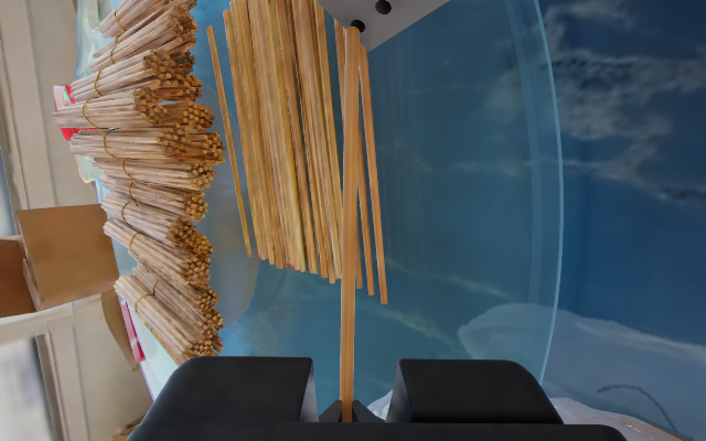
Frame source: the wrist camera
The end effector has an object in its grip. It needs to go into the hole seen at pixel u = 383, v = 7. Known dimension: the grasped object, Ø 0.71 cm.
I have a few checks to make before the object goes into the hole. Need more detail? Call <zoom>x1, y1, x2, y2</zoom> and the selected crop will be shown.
<zoom>300, 0, 420, 120</zoom>
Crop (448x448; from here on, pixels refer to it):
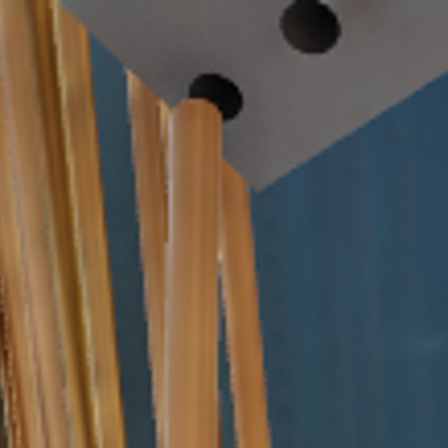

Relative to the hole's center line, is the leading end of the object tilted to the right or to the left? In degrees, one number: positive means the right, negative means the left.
-14

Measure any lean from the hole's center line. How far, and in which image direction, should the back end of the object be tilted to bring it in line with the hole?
14° to the left

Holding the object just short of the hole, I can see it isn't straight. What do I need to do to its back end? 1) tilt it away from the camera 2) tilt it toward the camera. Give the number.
2

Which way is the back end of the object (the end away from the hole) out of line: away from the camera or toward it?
Away from the camera

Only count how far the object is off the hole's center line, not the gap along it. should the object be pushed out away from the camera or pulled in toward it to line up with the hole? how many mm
pulled in toward the camera, 11 mm

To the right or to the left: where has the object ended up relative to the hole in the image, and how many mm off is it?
To the left, 11 mm

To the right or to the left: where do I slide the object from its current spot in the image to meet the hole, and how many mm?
To the right, 11 mm

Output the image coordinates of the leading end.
(196, 114)

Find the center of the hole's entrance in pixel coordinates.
(310, 27)

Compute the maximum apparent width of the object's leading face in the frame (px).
51 px

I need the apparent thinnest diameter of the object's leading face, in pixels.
36 px

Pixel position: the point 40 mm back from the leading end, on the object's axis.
(191, 388)

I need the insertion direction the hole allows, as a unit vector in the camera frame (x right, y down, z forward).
[0.23, -0.93, 0.28]

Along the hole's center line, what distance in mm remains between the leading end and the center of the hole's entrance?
9 mm

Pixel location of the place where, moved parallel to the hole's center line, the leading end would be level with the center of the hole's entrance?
(210, 66)

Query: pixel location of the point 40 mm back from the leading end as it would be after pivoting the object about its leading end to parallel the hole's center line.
(123, 355)
